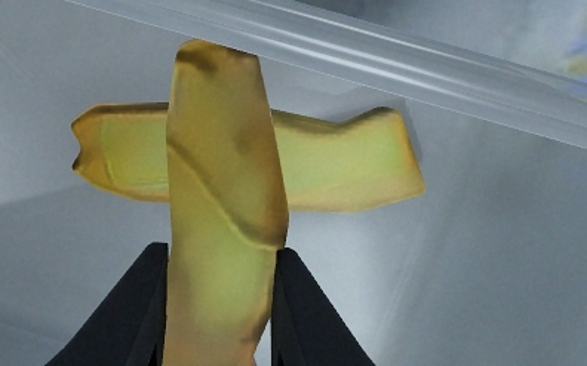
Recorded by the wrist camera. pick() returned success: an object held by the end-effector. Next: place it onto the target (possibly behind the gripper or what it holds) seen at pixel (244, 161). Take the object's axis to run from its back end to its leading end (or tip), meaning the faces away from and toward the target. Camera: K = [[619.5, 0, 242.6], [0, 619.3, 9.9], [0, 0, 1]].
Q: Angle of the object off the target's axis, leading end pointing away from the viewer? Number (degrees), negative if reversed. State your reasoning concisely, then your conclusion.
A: Leading end at (221, 257)
10 mm back along its center line: (220, 306)
If it were straight, that would be at (213, 299)
The difference has a component of 5.5 px away from the viewer
At about 5.63 px/mm, that's 5.5 / 5.63 = 1.0 mm
Its back end leans asin(1.0 / 10) = 6° that way, so its leading end points toward the viewer
=> -6

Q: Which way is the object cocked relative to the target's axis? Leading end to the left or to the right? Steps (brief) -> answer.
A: Leading end at (221, 257)
10 mm back along its center line: (220, 306)
If it were straight, that would be at (213, 299)
The difference has a component of 8.4 px to the right
At about 6.66 px/mm, that's 8.4 / 6.66 = 1.3 mm
Its back end leans asin(1.3 / 10) = 7° that way, so its leading end points to the left
=> left

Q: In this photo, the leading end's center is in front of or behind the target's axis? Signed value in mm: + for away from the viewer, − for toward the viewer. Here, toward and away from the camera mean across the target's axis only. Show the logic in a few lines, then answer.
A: Leading end at (221, 257), target at (244, 161)
Gap along the axis ≈ 30.3 mm
Pushed straight on, it lands at (241, 169)
Its miss has a component of 7.9 px away from the viewer
Scale that way ≈ 4.26 px/mm
Offset = 7.9 / 4.26 = 1.9 mm
=> 1.9
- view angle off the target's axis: 28°
